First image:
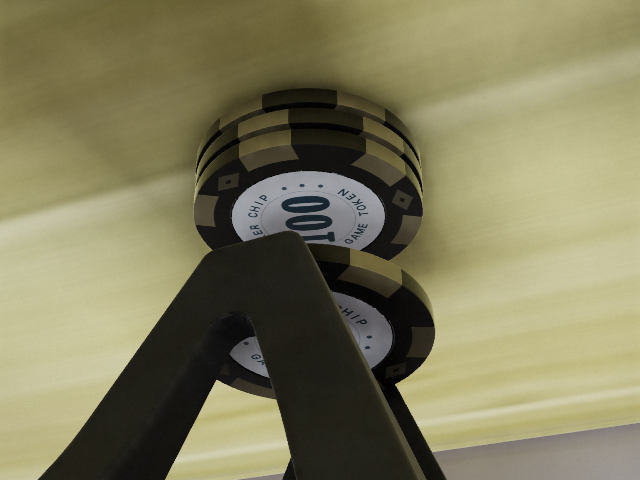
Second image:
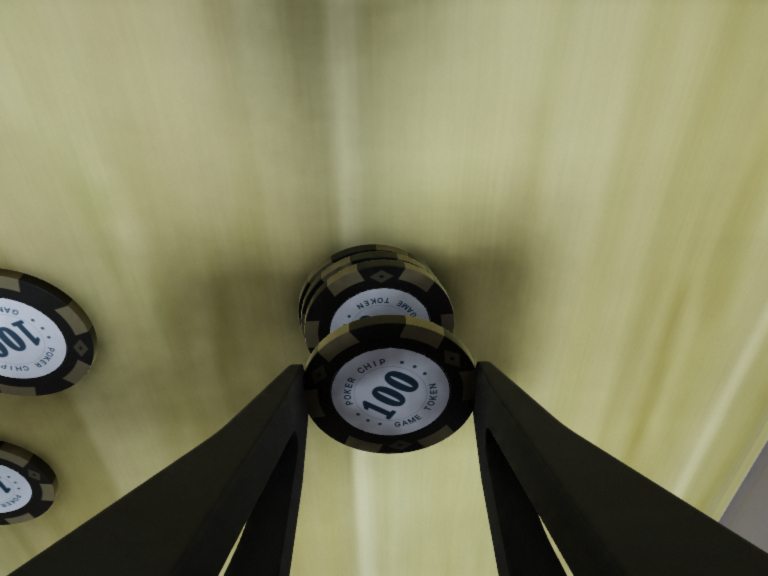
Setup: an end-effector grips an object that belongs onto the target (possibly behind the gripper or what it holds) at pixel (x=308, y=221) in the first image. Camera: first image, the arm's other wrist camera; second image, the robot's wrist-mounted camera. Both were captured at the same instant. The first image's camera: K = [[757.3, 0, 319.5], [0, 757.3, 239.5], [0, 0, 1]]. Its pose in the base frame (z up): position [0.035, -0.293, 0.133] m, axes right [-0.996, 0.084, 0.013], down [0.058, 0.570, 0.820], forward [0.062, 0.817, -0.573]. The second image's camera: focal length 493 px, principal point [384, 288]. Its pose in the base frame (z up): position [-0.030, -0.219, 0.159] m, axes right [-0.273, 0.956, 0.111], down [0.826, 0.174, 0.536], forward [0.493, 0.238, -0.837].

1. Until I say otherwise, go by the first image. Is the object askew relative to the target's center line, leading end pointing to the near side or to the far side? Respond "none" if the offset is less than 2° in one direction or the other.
Far side

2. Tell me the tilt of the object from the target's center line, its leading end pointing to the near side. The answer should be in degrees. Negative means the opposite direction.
-5.7
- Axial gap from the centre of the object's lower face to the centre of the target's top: 20.3 mm
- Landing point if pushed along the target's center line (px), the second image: [380, 331]

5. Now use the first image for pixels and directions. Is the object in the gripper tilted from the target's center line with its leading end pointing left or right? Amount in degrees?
1.4° right
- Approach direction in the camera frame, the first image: [-0.01, -0.82, 0.57]
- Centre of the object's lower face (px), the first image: [307, 323]
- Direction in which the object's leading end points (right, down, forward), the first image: [0.01, -0.76, 0.65]
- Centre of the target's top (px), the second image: [380, 330]
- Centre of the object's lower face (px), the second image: [390, 384]
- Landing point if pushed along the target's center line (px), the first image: [307, 221]
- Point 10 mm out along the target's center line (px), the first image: [308, 268]
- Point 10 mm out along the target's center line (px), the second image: [384, 355]

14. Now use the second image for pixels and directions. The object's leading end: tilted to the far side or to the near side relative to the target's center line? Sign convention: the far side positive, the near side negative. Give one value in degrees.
1.5

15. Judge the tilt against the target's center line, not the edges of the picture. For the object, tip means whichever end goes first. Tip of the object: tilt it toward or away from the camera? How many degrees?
Toward, 1.5°
